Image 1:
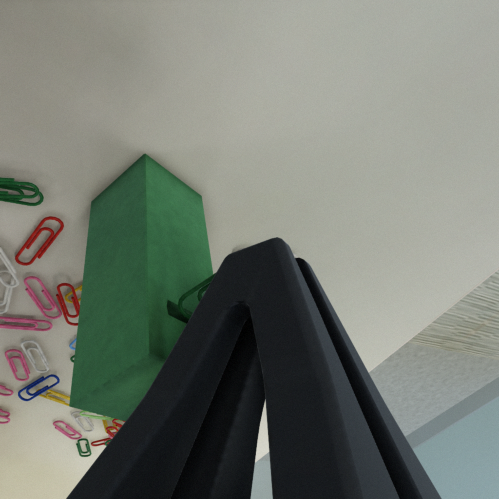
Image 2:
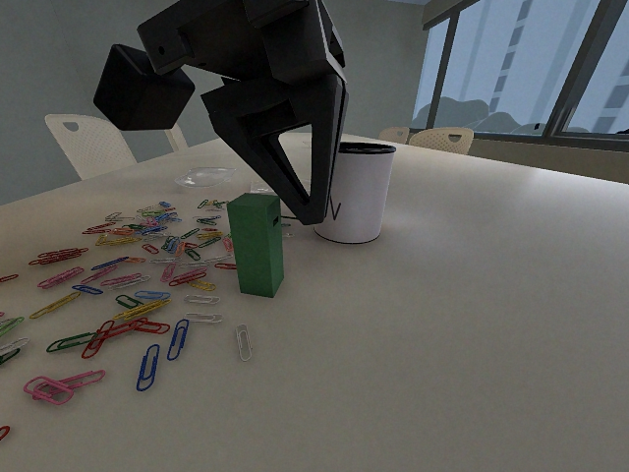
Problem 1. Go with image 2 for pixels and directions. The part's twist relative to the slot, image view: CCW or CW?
CW
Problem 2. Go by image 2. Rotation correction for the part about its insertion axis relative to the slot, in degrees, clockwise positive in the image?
-27.3
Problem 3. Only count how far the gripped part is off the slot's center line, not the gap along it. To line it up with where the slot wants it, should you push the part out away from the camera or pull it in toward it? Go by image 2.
Pull in
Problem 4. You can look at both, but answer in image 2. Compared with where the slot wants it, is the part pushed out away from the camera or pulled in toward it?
Pushed out
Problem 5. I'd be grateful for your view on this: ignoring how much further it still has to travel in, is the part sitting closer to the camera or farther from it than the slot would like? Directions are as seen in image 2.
farther
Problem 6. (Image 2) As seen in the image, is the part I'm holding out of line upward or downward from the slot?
upward
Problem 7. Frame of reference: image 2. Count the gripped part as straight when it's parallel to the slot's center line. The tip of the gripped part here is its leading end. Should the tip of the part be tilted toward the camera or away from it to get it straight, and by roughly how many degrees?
Toward the camera, 2.0°
